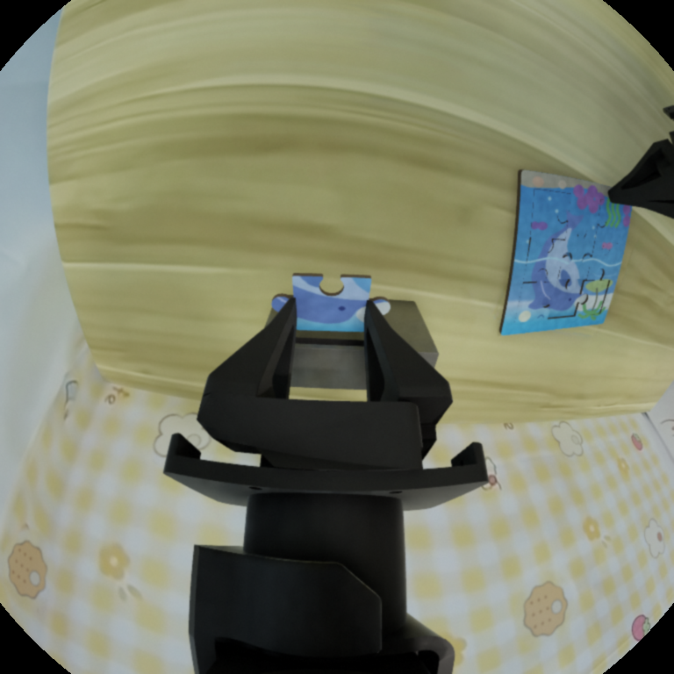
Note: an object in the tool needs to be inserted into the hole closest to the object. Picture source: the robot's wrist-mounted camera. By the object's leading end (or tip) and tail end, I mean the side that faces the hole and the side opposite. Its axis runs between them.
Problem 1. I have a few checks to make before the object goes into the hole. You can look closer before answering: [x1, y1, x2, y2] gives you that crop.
[170, 150, 420, 400]
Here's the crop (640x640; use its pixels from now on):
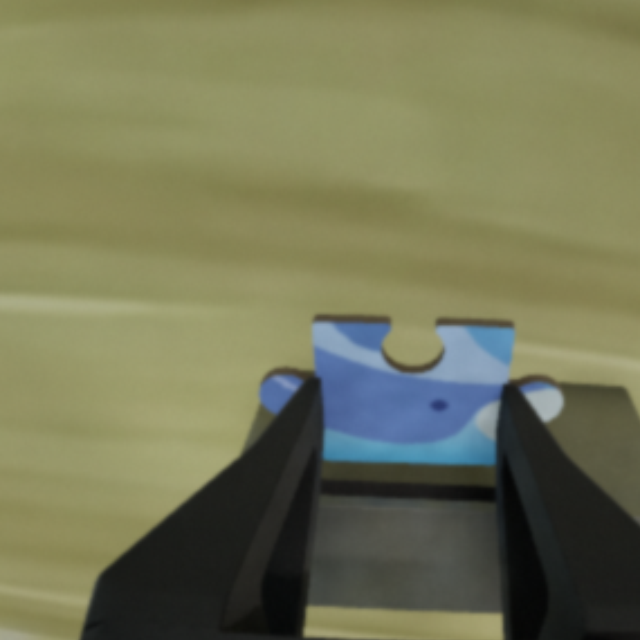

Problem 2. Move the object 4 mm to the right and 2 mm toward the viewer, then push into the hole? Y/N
No. Tilt the object's tail end 14° away from the viewer, pivoting on its leading end. Then make that move, and guide it straight in.

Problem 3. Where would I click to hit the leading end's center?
(409, 458)

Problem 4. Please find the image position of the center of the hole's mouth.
(422, 491)

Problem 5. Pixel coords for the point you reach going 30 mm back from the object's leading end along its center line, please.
(412, 357)

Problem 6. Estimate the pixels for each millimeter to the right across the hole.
4.3

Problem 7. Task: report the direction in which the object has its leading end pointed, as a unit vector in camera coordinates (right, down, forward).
[-0.04, 0.67, 0.75]

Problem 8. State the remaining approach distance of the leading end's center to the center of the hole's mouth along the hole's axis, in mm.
8 mm

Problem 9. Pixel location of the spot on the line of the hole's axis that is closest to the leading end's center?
(424, 463)
